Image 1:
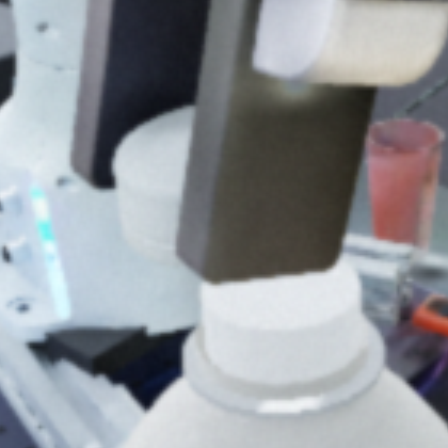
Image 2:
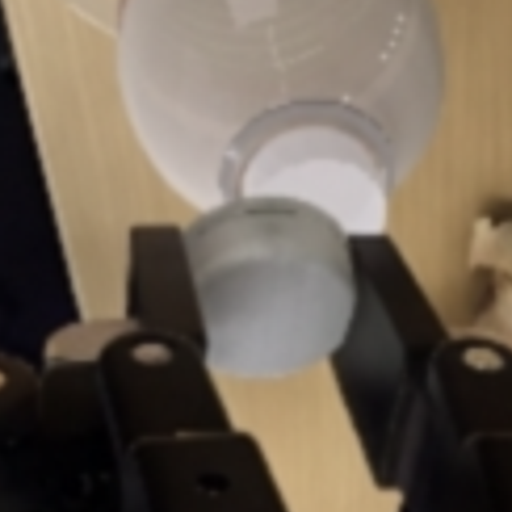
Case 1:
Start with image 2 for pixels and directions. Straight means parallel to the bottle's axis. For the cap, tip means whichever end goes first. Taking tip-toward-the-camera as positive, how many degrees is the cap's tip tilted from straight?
5 degrees

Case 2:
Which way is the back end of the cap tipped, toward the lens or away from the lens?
Away from the lens

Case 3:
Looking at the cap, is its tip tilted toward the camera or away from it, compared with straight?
toward

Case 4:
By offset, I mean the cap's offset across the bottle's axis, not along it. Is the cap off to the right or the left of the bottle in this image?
The left

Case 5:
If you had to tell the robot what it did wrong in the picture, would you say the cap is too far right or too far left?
I'd say it's too far left.
